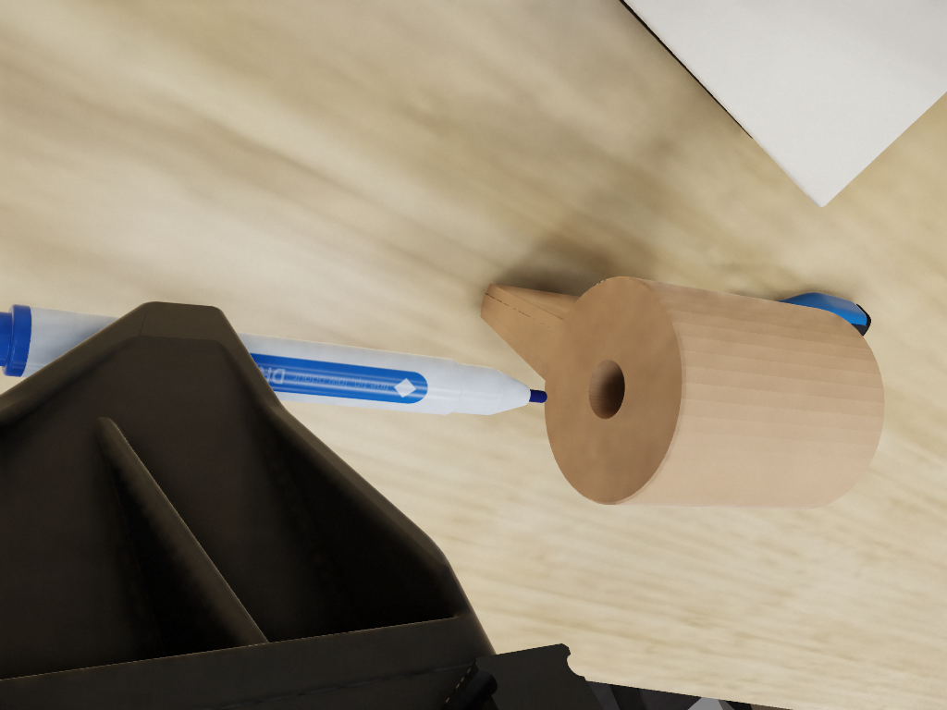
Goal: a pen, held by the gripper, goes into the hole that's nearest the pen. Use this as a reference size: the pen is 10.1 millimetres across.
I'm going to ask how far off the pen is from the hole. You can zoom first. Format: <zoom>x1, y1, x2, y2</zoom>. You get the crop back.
<zoom>290, 220, 670, 600</zoom>
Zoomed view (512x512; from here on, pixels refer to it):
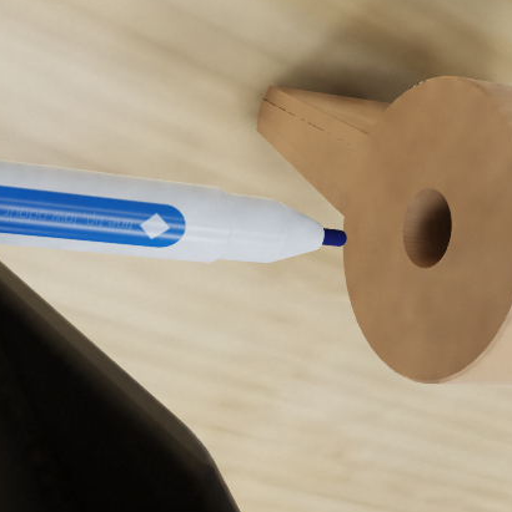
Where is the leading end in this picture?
(344,238)
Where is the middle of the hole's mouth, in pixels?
(426,228)
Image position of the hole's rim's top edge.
(430,188)
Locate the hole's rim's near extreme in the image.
(451,230)
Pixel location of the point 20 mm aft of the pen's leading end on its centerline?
(225,226)
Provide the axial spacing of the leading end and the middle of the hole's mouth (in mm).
11.7
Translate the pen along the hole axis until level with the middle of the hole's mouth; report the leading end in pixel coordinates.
(411,244)
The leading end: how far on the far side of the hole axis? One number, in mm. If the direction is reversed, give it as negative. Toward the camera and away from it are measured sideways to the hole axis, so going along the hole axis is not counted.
3.3
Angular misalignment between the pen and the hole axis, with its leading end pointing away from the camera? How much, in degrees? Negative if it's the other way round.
4
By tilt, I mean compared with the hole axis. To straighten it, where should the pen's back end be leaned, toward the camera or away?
It should be leaned away from the camera.
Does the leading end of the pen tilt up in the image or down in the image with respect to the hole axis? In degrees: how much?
1 degree down
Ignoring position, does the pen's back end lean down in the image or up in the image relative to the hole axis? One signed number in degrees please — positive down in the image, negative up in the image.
-1
